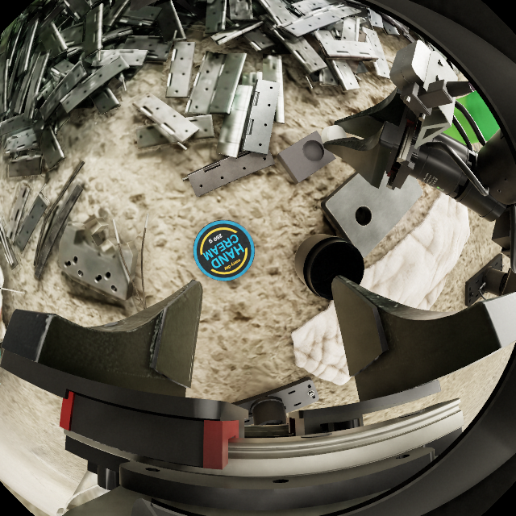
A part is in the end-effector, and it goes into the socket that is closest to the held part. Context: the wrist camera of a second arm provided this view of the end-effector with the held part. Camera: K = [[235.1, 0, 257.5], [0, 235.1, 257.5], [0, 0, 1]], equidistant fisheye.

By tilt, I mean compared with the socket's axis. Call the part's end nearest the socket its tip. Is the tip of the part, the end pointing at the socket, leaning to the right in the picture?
No

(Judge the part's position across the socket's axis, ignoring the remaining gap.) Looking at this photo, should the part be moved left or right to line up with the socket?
It should be moved left.

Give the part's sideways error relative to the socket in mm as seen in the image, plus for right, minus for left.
+7 mm

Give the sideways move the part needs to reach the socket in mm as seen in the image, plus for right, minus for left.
-7 mm

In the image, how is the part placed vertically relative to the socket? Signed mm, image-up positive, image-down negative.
+6 mm

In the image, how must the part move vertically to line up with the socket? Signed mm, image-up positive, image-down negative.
-6 mm
